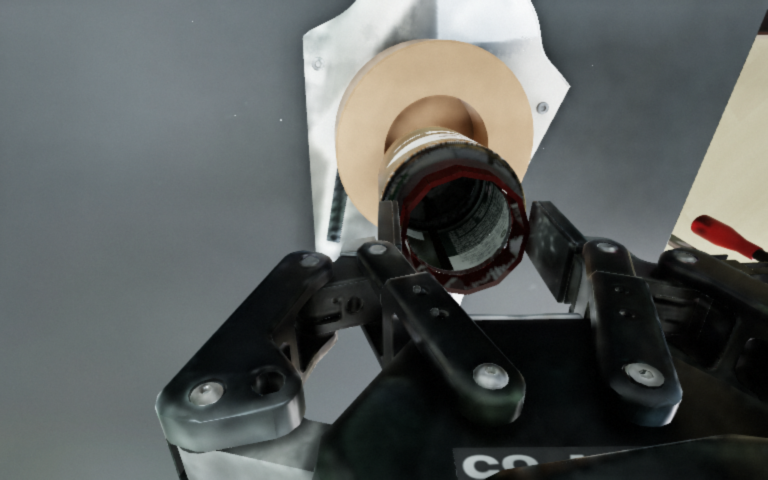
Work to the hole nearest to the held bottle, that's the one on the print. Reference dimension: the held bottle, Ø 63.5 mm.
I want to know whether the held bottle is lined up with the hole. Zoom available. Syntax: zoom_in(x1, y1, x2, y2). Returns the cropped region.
zoom_in(280, 80, 590, 390)
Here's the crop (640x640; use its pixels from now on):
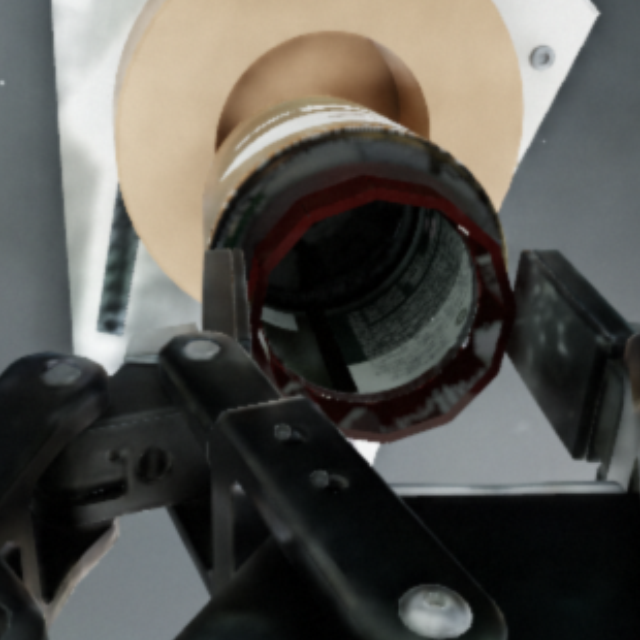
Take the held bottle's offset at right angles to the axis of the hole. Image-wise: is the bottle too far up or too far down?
Too far down
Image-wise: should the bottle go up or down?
Up
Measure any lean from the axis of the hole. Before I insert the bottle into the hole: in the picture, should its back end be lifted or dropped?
Dropped
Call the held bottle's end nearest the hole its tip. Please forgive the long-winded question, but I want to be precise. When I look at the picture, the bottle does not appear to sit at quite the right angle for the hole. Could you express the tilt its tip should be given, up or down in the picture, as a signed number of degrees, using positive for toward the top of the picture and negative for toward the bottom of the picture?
+6°
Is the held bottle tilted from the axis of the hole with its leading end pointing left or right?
Right
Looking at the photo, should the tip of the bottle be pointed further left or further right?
It should be pointed further left.
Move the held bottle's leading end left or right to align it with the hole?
Right
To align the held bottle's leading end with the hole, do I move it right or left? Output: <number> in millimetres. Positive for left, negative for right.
-7.6
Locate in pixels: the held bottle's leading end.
(308, 203)
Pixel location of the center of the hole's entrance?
(323, 145)
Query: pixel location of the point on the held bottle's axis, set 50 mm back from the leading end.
(332, 241)
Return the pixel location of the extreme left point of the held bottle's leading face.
(207, 205)
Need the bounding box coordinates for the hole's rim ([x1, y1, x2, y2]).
[215, 31, 429, 247]
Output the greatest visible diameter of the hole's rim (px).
224 px
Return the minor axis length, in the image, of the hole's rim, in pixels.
206 px
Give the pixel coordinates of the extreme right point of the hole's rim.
(429, 141)
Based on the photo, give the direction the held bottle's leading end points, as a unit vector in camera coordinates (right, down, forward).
[-0.02, -0.32, 0.95]
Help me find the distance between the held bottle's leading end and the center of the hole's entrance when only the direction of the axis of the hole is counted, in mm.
16.0 mm
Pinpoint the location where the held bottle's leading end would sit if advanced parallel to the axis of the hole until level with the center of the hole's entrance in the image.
(297, 188)
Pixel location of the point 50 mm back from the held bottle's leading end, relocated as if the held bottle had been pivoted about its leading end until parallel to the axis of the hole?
(351, 263)
